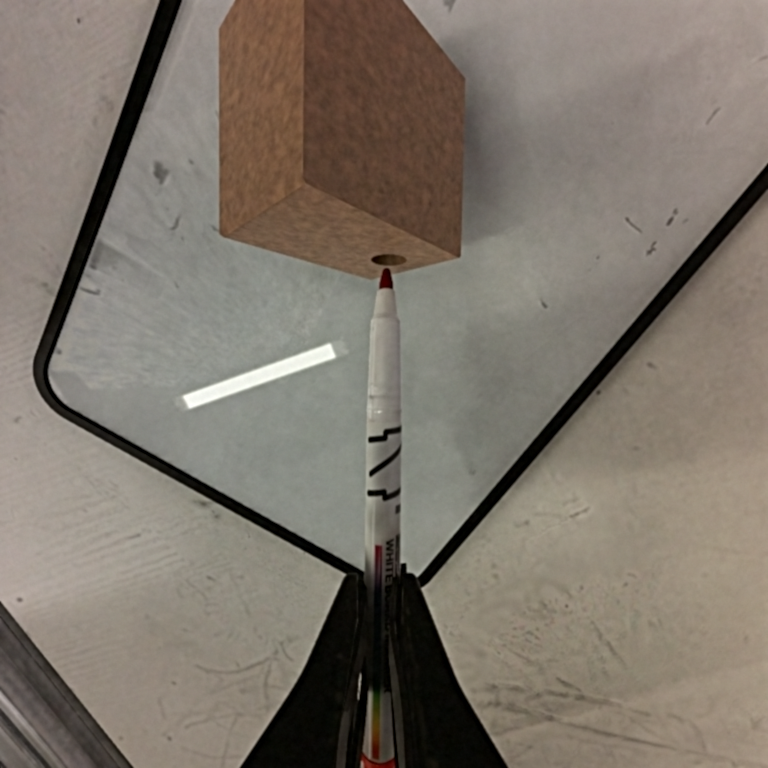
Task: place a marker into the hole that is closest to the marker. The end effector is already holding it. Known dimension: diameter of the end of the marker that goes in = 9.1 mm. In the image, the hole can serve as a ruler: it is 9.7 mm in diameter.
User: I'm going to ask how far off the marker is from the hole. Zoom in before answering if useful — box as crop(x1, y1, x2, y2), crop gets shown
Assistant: crop(280, 190, 480, 390)
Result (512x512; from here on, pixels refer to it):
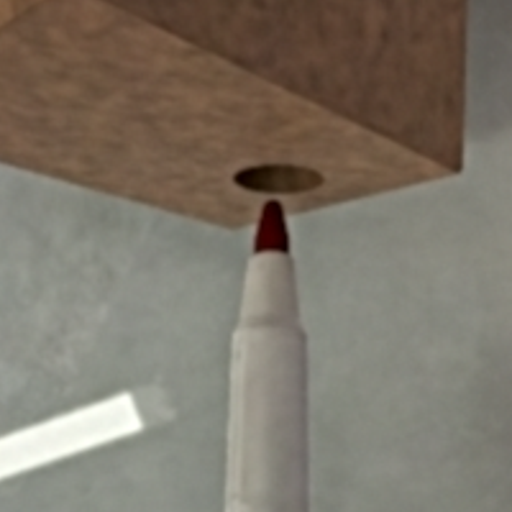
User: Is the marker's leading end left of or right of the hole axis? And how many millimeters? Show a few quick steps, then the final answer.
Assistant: Leading end at [272, 200], hole at [278, 179]
Gap along the axis ≈ 2.2 mm
Pushed straight in, it lands at [272, 180]
Its miss has a component of 5.6 px left
Scale that way ≈ 9.4 px/mm
Offset = 5.6 / 9.4 = 0.6 mm
Answer: Left, 0.6 mm
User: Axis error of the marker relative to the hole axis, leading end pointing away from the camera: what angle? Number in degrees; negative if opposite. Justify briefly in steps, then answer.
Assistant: If it were straight, the marker would be seen about 73° from end-on
It's seen about 67° from end-on
Its rear end leans 73 - 67 = 6° towards the camera, so its leading end points away from the camera
Answer: 6
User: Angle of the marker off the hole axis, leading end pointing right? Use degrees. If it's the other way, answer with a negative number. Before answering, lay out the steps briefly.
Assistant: Leading end at [272, 200]
30 mm back along its center line: [269, 481]
If it were straight, that would be at [267, 482]
The difference has a component of 1.2 px right
At about 9.43 px/mm, that's 1.2 / 9.43 = 0.1 mm
Its rear end leans asin(0.1 / 30) = 0° that way
Answer: 0
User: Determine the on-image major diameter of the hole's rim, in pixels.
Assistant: 91 px
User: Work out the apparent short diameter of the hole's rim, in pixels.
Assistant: 30 px
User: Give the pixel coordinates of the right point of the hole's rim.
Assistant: [324, 180]
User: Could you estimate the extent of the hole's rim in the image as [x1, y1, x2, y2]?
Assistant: [232, 164, 324, 194]
